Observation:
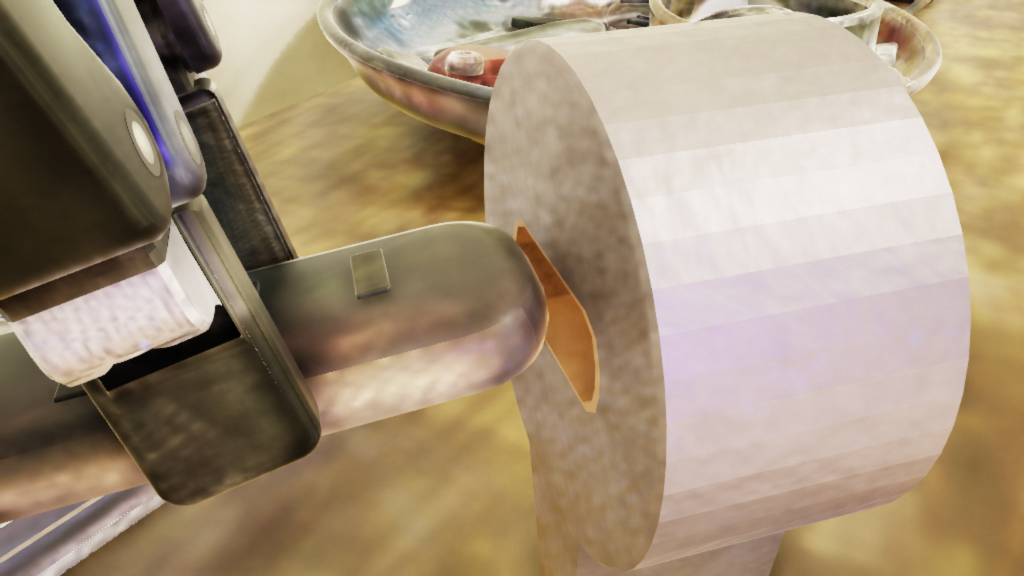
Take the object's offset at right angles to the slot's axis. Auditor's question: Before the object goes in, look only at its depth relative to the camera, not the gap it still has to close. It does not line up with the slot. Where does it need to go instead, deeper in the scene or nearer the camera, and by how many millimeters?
Deeper in the scene, 6.0 mm

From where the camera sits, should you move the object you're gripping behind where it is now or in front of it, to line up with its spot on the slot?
Behind

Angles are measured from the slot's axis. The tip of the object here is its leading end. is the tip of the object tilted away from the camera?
no

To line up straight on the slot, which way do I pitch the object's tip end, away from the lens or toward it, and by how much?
Away from the lens, 7°

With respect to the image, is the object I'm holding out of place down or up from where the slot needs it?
up

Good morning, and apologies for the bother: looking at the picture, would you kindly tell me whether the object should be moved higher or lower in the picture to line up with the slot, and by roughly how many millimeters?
Lower, by 4.7 mm

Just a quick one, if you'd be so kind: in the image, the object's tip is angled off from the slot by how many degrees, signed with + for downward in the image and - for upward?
-5°

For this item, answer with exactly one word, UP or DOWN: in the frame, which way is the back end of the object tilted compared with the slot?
DOWN
